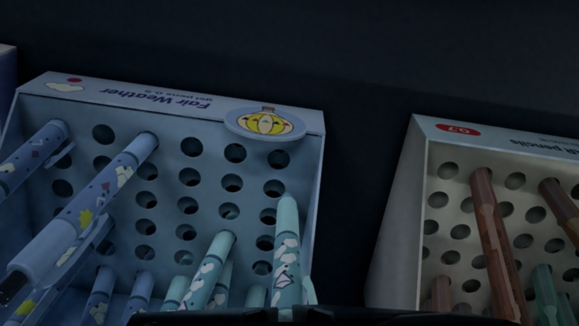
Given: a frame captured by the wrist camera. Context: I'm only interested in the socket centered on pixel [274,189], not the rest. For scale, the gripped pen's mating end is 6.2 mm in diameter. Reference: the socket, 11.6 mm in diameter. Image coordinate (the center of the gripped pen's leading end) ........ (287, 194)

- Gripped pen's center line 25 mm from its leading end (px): (287, 215)
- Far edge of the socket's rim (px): (273, 199)
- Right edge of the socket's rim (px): (285, 189)
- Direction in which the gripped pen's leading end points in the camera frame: [-0.01, -0.34, 0.94]
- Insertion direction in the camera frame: [0.00, -0.42, 0.91]
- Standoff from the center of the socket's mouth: 1.7 mm
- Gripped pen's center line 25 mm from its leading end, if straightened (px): (287, 219)
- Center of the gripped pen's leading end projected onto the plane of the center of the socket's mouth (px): (287, 192)
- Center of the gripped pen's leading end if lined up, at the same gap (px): (274, 190)

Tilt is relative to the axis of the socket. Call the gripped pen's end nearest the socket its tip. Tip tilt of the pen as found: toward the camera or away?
As found, the tip is tilted 5° away from the camera.

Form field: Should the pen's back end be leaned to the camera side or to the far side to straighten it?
The back end should be leaned 5° to the far side.
